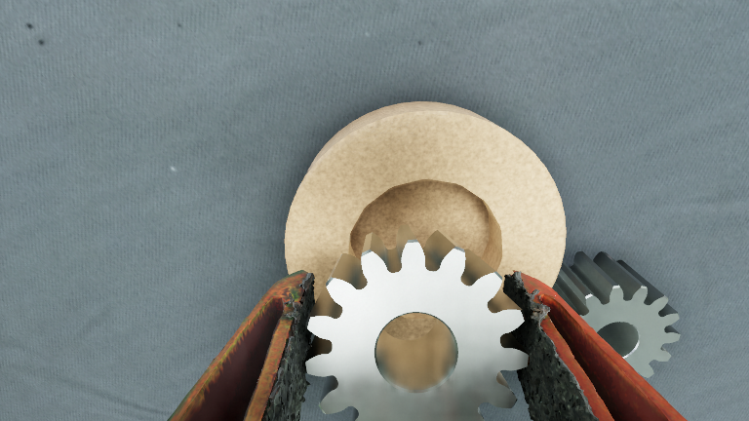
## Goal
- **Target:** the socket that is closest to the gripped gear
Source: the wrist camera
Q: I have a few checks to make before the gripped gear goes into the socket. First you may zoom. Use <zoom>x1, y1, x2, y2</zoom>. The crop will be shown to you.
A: <zoom>140, 21, 540, 421</zoom>
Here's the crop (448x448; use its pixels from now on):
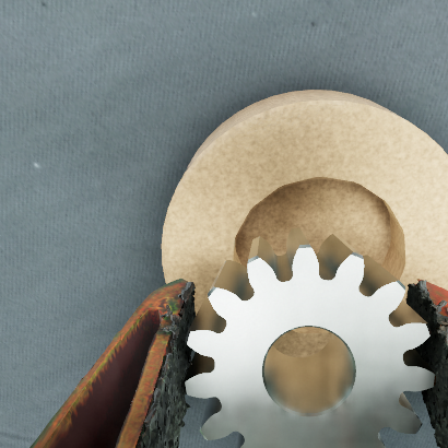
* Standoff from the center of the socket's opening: 27.5 mm
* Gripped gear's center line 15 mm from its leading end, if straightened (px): (305, 369)
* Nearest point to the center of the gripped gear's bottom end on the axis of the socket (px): (334, 317)
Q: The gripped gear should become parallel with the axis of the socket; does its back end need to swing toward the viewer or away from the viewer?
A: Away
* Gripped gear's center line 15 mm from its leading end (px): (304, 348)
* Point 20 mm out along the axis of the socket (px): (329, 299)
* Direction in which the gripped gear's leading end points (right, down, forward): [0.01, -0.08, 1.00]
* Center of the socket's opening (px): (319, 260)
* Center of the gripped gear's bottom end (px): (299, 323)
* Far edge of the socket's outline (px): (333, 332)
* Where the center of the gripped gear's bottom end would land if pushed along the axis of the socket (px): (290, 266)
